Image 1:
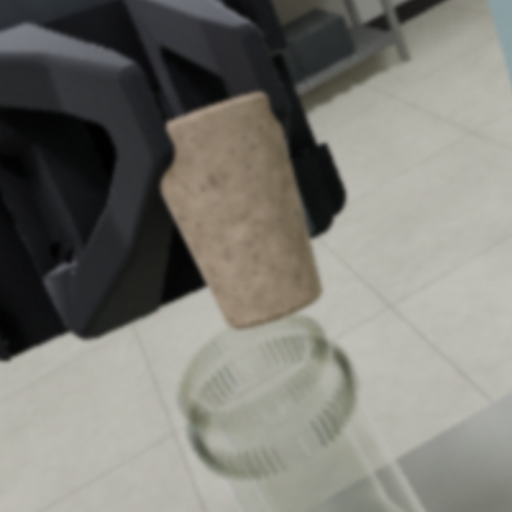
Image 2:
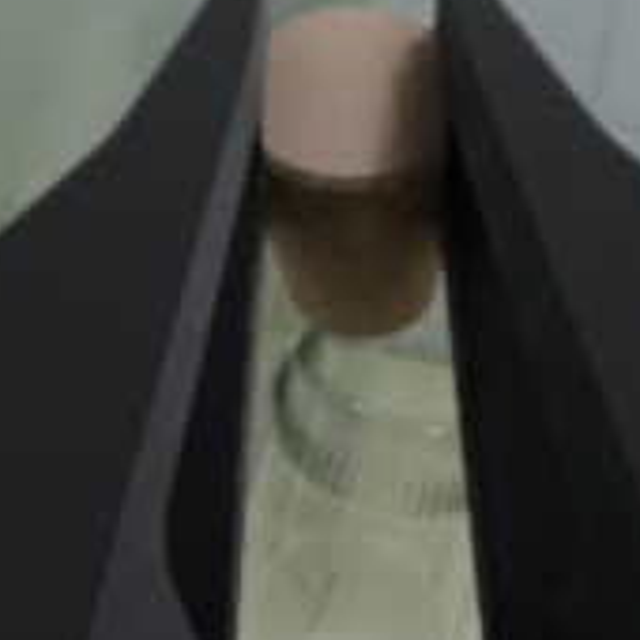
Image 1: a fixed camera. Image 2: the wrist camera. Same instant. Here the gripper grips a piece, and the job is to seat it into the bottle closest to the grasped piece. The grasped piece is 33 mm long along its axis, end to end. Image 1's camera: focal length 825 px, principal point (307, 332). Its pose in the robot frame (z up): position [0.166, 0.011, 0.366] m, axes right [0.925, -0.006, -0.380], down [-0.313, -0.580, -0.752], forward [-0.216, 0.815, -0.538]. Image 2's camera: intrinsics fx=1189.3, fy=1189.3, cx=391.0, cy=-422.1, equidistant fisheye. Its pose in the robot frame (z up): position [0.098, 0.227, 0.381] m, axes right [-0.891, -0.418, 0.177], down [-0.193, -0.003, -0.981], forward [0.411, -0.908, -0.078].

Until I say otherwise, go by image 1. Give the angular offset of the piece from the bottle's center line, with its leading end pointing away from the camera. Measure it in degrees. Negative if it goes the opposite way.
-20.9
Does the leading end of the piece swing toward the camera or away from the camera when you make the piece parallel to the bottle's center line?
Away
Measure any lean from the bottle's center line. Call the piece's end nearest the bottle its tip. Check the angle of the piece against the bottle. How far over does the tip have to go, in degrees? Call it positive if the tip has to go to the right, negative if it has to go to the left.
+7.9°
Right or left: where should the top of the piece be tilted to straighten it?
left
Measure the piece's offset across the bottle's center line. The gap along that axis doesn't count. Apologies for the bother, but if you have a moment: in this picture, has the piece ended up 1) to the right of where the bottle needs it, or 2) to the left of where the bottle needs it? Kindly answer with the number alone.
1
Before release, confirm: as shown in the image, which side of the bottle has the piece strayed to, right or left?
Right
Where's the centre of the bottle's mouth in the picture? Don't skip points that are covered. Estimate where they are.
(246, 359)
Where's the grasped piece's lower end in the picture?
(276, 311)
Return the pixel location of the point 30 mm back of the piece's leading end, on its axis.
(211, 136)
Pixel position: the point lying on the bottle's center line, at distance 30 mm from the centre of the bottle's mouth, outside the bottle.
(163, 213)
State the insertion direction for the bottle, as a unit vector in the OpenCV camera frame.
[0.38, 0.75, 0.54]
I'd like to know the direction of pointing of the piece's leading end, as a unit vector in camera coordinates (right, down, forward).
[0.34, 0.92, 0.19]
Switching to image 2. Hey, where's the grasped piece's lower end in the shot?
(362, 279)
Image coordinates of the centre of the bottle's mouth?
(424, 346)
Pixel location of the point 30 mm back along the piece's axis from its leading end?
(353, 110)
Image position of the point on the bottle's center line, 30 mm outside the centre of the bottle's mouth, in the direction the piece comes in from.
(481, 129)
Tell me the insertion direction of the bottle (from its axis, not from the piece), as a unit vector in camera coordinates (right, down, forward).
[-0.18, 0.98, 0.08]
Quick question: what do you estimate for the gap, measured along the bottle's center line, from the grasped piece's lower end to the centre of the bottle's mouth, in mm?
6.5 mm
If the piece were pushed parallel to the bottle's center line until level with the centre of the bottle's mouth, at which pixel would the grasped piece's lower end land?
(353, 321)
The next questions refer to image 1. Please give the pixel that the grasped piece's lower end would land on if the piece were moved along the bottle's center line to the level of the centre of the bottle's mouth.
(292, 341)
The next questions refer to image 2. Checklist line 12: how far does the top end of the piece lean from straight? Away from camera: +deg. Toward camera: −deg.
-21.1°
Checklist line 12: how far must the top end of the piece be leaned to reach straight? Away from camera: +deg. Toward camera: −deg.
21.1°
